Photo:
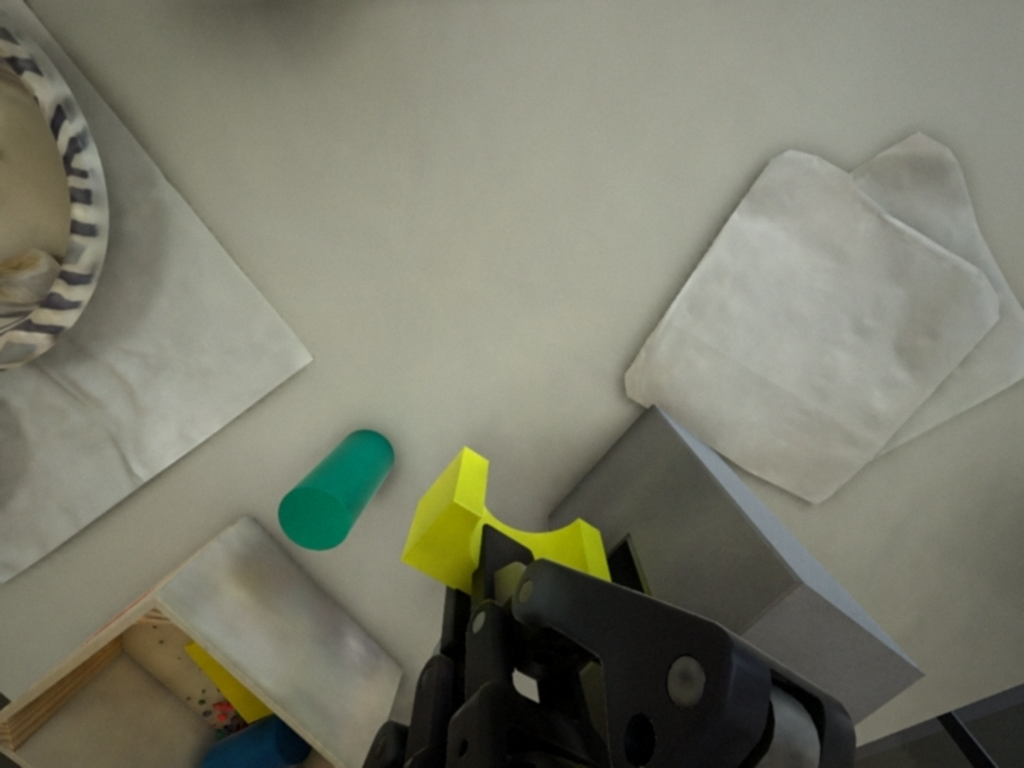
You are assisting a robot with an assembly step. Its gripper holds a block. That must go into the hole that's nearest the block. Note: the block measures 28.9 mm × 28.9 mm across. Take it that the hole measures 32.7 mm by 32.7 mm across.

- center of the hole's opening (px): [604, 601]
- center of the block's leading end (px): [578, 584]
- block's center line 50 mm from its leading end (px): [461, 515]
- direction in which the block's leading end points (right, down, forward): [0.80, 0.55, 0.23]
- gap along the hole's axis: 7 mm
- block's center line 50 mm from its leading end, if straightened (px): [464, 505]
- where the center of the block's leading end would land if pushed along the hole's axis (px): [593, 594]
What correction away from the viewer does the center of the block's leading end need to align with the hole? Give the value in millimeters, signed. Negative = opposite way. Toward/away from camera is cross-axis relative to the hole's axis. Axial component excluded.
-8
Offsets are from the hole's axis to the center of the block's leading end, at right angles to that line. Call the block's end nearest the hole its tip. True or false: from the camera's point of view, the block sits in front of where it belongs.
False
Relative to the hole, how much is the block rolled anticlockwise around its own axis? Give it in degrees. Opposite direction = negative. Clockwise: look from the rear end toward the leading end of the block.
-5
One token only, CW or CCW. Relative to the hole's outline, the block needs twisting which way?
CCW
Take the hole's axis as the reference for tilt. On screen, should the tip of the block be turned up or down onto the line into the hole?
down
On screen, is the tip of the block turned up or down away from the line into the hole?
up
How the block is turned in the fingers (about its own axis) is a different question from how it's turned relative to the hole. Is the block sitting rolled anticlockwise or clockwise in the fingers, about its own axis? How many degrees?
clockwise, 7°
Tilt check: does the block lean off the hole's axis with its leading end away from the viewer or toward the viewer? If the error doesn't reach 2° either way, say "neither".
away
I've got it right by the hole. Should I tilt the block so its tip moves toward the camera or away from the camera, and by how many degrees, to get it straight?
Tip toward the camera, 5°
